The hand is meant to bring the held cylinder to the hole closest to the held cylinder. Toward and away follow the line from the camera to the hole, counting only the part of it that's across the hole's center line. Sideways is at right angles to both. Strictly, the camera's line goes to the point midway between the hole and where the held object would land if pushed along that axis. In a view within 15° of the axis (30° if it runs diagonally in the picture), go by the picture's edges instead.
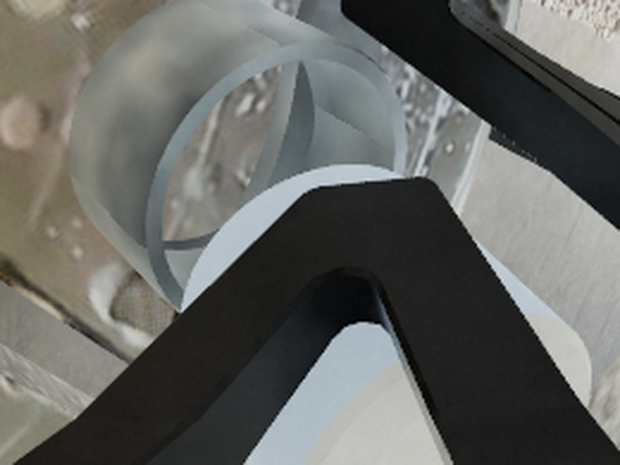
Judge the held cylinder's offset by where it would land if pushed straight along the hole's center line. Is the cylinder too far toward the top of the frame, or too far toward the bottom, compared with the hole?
Too far toward the bottom
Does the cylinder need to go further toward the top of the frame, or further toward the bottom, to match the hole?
Further toward the top
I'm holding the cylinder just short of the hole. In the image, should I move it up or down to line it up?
up
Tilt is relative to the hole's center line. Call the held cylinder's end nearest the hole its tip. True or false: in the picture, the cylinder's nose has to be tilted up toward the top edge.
False
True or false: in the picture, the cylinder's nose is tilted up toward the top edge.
True
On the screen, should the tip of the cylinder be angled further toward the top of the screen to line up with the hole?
No
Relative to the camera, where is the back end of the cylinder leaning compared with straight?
Toward the camera
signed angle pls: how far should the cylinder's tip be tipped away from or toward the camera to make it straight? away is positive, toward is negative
-5.8°
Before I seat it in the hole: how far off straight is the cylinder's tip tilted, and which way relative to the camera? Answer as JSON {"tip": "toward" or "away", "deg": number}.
{"tip": "away", "deg": 5.8}
